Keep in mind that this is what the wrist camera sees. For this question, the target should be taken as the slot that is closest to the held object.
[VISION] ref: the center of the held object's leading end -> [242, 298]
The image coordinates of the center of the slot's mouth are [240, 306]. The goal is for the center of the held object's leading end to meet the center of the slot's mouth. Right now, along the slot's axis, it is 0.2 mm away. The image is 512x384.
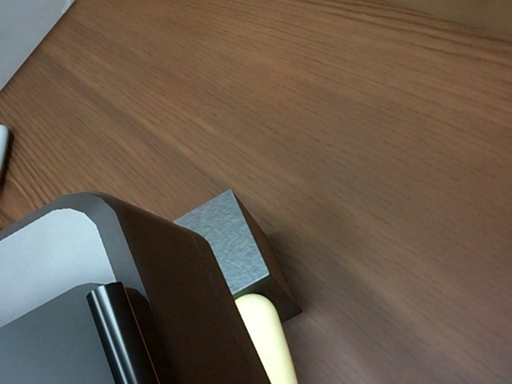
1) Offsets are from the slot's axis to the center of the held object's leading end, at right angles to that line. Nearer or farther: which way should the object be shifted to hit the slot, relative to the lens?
Farther
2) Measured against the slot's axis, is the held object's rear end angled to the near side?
Yes
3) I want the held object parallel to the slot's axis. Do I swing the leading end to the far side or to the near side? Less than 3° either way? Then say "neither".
Near side
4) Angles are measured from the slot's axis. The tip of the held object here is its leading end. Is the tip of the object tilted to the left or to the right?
The tip is tilted to the right.
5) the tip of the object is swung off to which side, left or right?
right
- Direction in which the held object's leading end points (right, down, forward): [-0.28, -0.62, 0.73]
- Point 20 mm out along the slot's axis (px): [258, 351]
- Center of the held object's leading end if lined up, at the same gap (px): [240, 307]
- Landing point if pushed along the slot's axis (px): [242, 298]
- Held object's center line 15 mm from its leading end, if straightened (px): [255, 332]
